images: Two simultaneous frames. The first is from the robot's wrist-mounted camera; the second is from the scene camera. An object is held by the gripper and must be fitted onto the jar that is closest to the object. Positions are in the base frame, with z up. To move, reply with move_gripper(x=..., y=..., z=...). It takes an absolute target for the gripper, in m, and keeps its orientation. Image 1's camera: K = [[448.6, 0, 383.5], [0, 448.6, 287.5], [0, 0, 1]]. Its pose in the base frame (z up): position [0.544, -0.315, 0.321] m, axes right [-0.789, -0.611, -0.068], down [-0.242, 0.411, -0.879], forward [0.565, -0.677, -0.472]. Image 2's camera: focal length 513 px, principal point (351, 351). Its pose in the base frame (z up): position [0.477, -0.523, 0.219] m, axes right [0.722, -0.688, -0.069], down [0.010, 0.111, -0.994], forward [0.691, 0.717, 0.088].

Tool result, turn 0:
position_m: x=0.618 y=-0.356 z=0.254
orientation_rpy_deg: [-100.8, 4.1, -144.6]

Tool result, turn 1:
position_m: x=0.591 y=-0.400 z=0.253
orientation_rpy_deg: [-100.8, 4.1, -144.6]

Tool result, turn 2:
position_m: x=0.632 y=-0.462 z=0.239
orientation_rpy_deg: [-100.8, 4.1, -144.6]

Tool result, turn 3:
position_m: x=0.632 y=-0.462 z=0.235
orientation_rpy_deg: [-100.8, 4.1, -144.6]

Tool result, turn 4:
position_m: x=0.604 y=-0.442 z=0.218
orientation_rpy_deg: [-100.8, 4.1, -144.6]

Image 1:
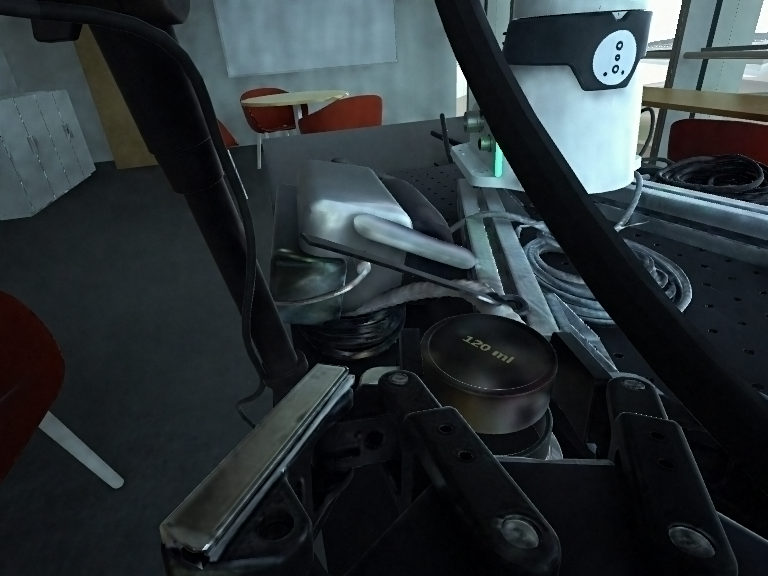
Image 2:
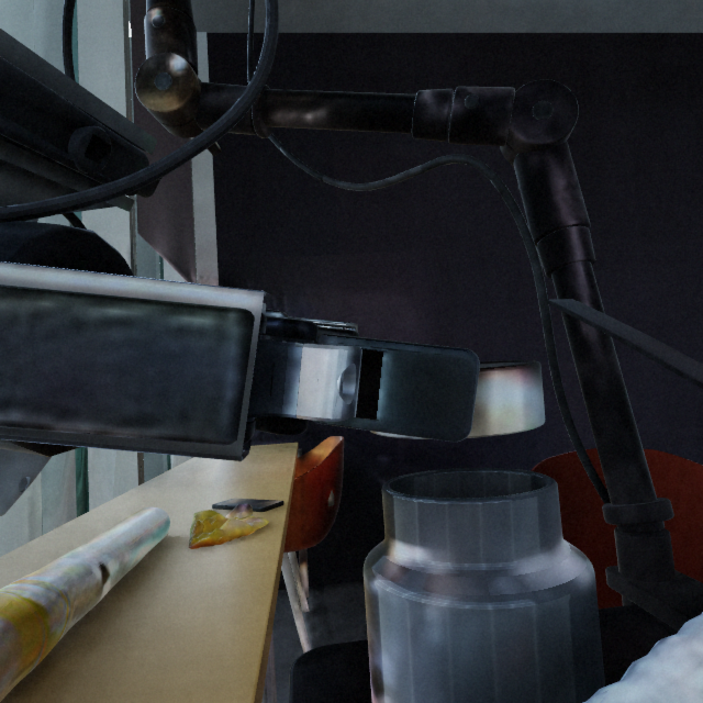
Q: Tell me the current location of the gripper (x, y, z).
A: x=0.604 y=-0.442 z=0.218
